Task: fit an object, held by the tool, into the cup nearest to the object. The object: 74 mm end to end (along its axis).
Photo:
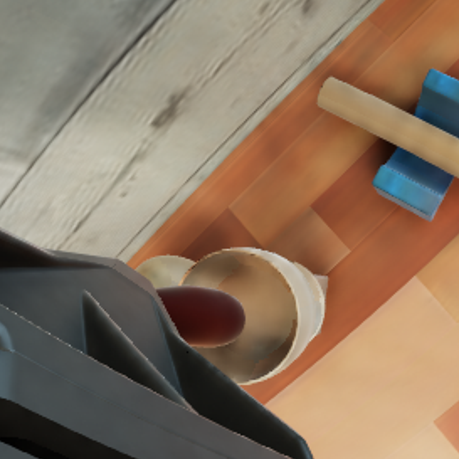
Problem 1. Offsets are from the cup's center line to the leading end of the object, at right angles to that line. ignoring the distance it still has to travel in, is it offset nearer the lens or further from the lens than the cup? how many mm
further from the lens, 2.2 mm

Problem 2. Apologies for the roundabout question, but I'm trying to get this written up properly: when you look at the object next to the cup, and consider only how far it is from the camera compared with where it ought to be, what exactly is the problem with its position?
It's too far from the camera

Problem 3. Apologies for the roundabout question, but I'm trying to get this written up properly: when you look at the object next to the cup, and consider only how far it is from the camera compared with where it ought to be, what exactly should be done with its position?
Move it closer to the camera

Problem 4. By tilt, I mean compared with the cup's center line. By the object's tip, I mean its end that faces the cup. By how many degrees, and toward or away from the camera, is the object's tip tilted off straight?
5 degrees, toward the camera.

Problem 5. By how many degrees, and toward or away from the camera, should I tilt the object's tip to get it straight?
5 degrees, away from the camera.

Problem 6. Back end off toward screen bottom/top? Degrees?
Toward screen top, 9°

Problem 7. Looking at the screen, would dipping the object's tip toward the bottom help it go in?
No
